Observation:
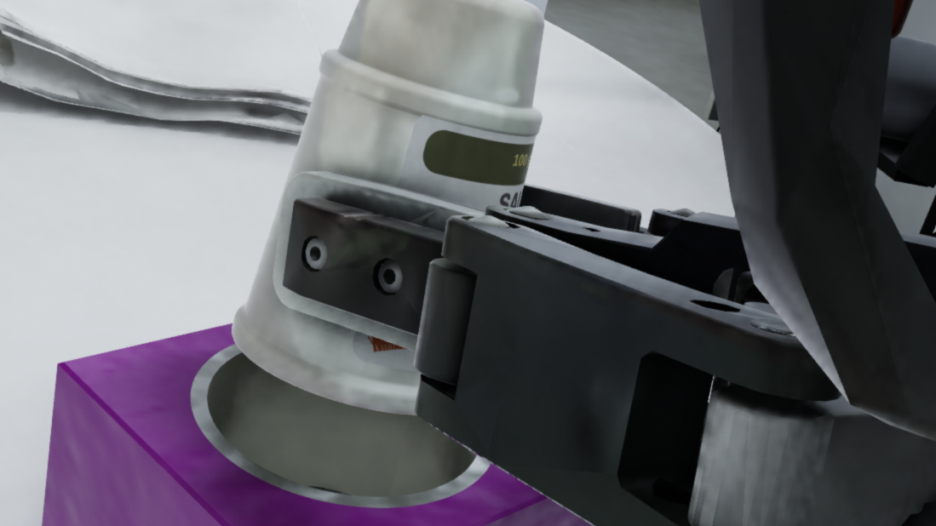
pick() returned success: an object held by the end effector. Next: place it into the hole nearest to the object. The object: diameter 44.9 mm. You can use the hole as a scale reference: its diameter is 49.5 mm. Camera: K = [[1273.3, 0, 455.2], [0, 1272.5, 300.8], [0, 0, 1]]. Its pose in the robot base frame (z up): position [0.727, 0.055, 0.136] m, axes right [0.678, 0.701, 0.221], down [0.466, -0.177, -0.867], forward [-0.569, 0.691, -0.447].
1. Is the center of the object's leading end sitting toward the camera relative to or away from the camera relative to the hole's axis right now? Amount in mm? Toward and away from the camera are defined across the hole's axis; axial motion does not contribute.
Away, 0.3 mm

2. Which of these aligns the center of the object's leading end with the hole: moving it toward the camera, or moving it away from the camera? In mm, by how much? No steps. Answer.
Toward, 0.3 mm

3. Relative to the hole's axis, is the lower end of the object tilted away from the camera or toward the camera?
Toward

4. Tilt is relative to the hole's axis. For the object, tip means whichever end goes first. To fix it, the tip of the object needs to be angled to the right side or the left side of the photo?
It needs to be angled to the right side.

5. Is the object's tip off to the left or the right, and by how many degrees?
The left, 2°

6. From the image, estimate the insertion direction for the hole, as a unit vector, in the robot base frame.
[0.00, 0.00, -1.00]

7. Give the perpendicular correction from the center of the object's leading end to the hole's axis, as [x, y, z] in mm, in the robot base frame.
[0.4, -0.1, 0.0]

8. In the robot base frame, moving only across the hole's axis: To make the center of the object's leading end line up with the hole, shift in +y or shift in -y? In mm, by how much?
-y, 0.1 mm
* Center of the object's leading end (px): (355, 364)
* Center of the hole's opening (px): (346, 411)
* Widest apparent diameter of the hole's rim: 277 px
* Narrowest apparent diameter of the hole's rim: 149 px
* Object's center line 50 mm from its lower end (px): (428, 88)
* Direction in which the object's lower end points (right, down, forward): [-0.26, 0.93, 0.24]
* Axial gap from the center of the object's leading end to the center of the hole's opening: 9.7 mm
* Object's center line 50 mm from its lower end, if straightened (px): (413, 99)
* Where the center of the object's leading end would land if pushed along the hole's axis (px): (345, 410)
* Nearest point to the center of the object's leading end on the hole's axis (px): (356, 365)
